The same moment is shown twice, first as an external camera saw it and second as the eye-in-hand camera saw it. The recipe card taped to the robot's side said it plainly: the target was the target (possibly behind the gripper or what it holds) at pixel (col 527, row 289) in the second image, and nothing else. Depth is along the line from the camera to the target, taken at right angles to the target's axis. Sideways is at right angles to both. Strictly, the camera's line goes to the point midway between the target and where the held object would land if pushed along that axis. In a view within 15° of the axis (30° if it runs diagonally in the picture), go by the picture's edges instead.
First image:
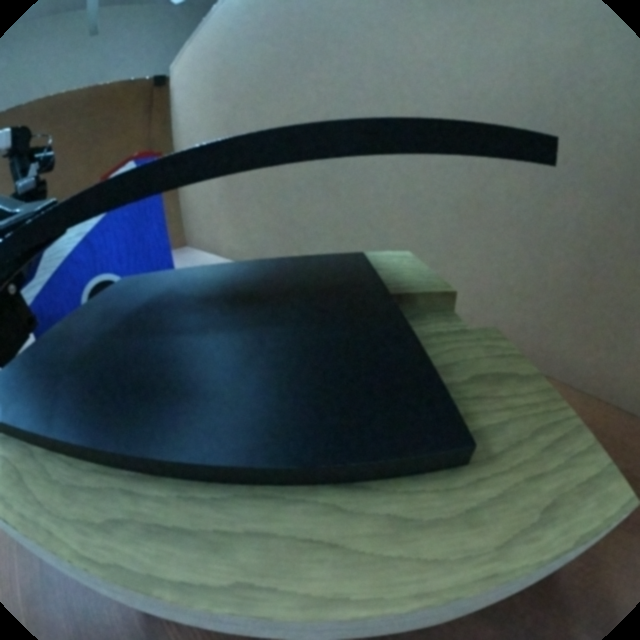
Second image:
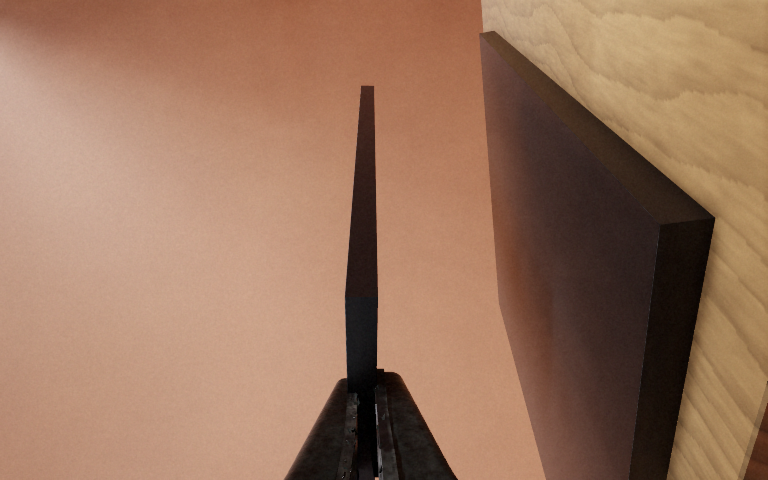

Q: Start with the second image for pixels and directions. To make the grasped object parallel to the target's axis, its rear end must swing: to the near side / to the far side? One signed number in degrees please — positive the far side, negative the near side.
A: 10
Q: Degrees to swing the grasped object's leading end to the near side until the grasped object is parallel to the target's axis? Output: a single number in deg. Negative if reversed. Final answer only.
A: 10
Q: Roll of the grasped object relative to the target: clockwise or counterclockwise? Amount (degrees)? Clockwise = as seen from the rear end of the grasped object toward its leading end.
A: clockwise, 1 degree
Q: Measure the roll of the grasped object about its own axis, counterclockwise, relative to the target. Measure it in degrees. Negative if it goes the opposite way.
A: -1
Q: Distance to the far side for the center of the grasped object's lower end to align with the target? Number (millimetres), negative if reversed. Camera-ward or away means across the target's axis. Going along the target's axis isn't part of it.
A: -23
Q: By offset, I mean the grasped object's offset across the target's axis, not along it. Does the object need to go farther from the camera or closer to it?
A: Closer to the camera, by 23 mm.
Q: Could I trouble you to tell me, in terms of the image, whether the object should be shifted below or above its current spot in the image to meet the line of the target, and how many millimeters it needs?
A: Above, 1 mm
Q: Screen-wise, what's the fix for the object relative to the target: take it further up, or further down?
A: Take it further up on the screen.
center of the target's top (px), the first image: (183, 310)
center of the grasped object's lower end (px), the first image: (226, 155)
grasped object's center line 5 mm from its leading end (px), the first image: (223, 140)
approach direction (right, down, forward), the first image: [0.06, 0.89, 0.45]
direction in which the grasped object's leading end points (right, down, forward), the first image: [0.12, 0.78, 0.61]
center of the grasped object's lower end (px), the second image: (373, 310)
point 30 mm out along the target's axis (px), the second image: (415, 302)
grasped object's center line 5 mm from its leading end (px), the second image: (357, 310)
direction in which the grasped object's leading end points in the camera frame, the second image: [1.00, 0.01, 0.03]
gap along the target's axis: 46 mm
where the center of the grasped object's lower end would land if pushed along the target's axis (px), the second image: (516, 294)
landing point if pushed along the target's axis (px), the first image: (244, 289)
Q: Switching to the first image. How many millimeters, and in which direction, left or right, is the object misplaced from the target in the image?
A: 22 mm, right
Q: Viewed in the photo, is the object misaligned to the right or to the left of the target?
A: Right
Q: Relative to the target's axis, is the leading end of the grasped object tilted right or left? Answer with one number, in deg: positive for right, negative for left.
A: 7
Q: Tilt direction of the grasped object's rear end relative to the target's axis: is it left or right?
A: left
